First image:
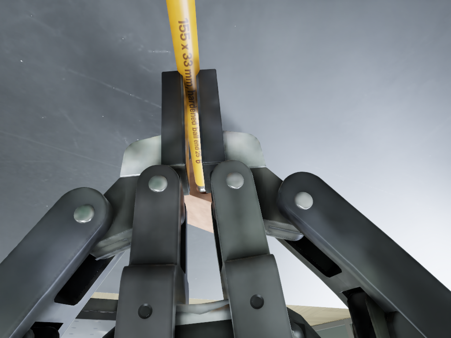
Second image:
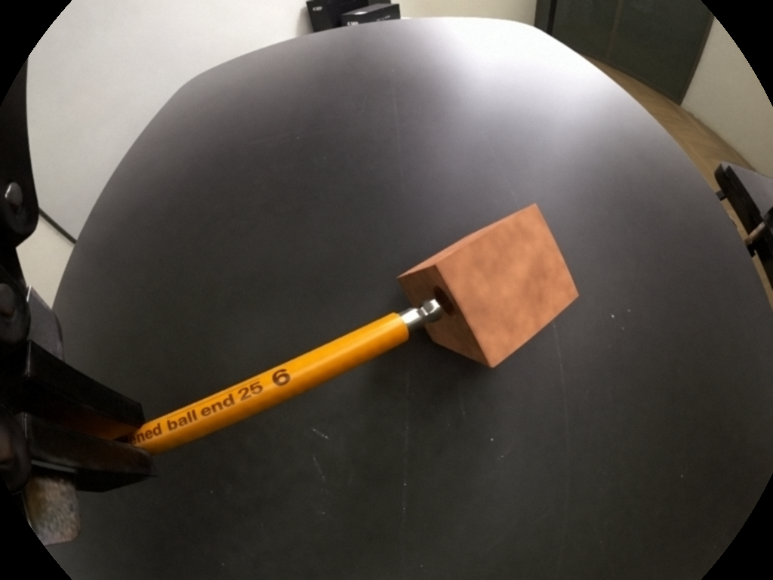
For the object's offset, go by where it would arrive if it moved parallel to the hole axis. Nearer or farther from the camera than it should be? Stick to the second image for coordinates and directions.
nearer
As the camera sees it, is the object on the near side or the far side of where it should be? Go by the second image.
the near side
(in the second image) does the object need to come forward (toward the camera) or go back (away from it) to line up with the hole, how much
back, 3.6 mm
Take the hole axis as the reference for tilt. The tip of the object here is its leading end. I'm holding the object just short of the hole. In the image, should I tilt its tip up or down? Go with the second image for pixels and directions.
Up
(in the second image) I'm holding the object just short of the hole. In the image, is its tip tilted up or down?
Down
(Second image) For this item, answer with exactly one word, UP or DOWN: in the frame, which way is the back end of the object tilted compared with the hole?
UP
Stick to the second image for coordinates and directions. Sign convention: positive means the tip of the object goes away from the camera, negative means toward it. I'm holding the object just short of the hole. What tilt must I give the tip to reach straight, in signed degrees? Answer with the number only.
-14
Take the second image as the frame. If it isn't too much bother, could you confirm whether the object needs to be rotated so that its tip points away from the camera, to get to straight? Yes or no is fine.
No
